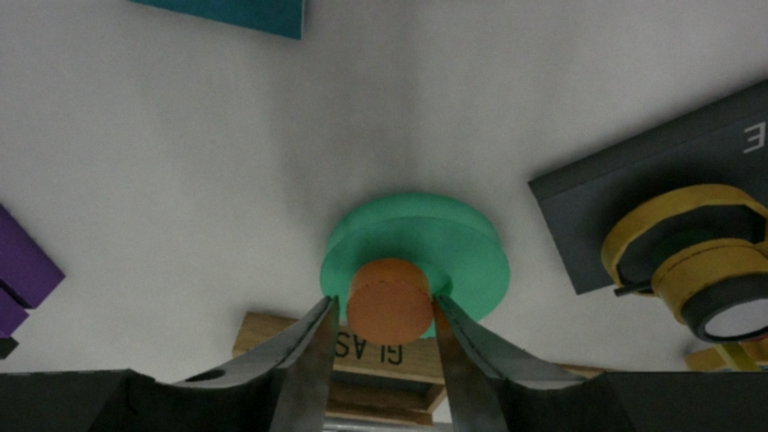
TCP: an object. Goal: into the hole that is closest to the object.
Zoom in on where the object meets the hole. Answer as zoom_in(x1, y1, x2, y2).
zoom_in(250, 160, 510, 420)
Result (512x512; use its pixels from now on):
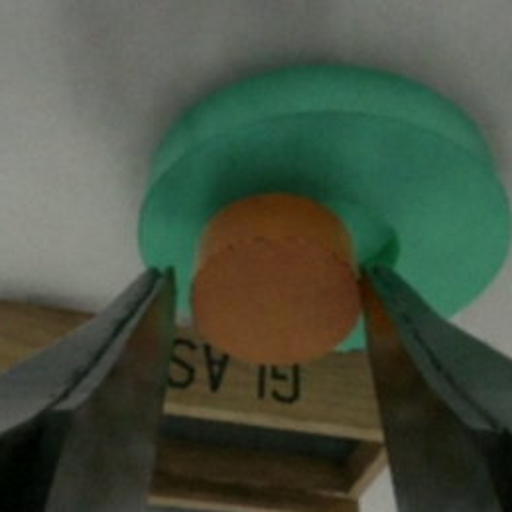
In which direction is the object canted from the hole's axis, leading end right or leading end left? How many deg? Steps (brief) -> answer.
Leading end at (275, 257)
10 mm back along its center line: (275, 288)
If it were straight, that would be at (275, 294)
The difference has a component of 0.8 px right
At about 4.65 px/mm, that's 0.8 / 4.65 = 0.2 mm
Its tail end leans asin(0.2 / 10) = 1° that way, so its leading end points left
Final answer: Left, 1°
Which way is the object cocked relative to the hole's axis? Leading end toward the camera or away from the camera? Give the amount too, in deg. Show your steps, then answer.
If it were straight, the object would be seen about 52° from end-on
It's seen about 41° from end-on
Its tail end leans 52 - 41 = 11° toward the camera, so its leading end points away from the camera
Final answer: Away, 11°
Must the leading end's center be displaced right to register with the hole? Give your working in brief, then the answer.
Leading end at (275, 257), hole at (322, 253)
Gap along the axis ≈ 8.3 mm
Pushed straight in, it lands at (275, 229)
Its miss has a component of 46.0 px left
Scale that way ≈ 4.17 px/mm
Offset = 46.0 / 4.17 = 11.0 mm
Final answer: Yes
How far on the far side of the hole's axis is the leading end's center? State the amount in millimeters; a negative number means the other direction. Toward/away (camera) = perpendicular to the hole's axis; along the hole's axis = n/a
-9.2
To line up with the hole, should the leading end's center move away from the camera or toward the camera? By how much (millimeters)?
Away, 9.2 mm
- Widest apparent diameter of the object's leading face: 158 px
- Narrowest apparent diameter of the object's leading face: 122 px
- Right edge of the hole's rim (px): (399, 252)
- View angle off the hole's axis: 52°
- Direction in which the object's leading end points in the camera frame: [0.01, -0.48, 0.88]
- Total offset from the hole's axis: 14.4 mm
